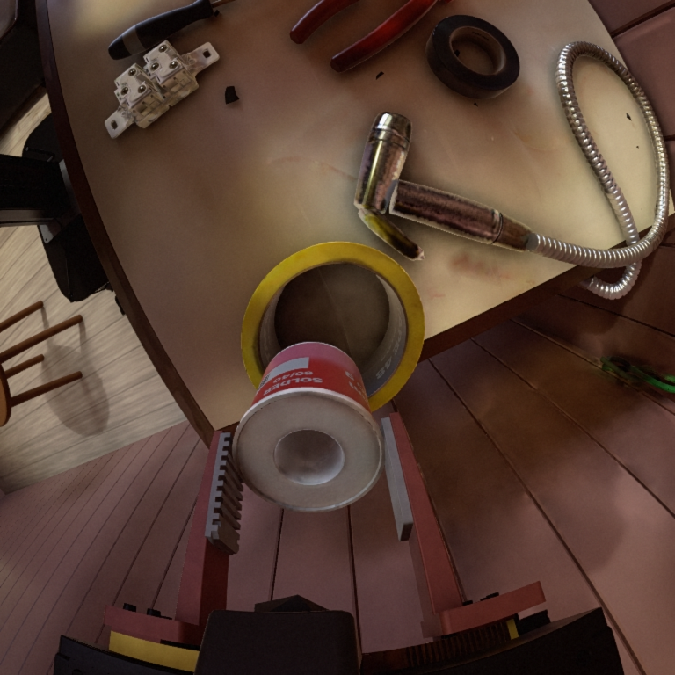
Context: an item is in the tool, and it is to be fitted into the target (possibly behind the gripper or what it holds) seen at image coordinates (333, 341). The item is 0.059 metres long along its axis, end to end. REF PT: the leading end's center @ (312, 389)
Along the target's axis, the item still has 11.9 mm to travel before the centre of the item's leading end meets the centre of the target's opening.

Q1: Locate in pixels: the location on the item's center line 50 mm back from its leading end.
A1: (309, 446)
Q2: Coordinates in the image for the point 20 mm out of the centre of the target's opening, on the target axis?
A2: (333, 354)
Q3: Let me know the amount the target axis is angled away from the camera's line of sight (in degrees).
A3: 17 degrees
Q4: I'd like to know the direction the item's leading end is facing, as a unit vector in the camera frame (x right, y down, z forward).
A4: [-0.04, -0.29, 0.96]
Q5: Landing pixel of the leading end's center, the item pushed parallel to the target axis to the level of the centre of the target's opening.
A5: (313, 380)
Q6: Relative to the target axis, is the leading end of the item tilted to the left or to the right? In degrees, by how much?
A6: left, 1 degree
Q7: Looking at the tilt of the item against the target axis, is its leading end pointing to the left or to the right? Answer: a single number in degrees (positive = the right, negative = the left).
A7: -1
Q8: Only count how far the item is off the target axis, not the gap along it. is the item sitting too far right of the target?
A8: no
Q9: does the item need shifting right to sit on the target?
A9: yes
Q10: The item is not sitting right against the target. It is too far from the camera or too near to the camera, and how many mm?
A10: Too far from the camera, by 22.6 mm.
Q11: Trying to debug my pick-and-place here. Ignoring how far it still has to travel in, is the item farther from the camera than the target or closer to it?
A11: Farther
